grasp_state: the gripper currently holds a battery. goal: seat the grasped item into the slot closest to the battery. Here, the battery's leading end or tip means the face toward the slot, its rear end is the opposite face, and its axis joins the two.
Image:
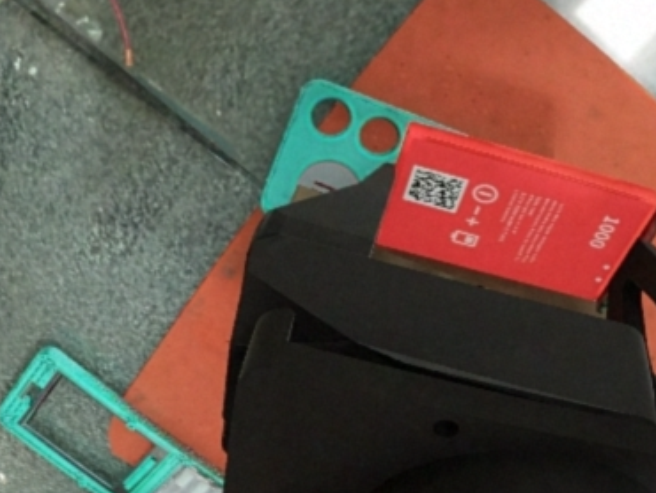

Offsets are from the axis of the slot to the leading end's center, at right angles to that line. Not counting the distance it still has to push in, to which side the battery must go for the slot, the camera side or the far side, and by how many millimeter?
To the camera side, 8 mm.

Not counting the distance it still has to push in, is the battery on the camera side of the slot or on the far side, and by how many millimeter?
On the far side, 8 mm.

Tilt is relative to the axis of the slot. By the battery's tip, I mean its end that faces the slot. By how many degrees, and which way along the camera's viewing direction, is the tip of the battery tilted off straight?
9.1° away from the camera

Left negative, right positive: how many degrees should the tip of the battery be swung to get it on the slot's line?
-4.0°

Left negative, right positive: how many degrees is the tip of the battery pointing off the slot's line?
4.0°

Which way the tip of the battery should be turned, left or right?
It should be turned to the left.

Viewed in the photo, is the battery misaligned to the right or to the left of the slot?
Right
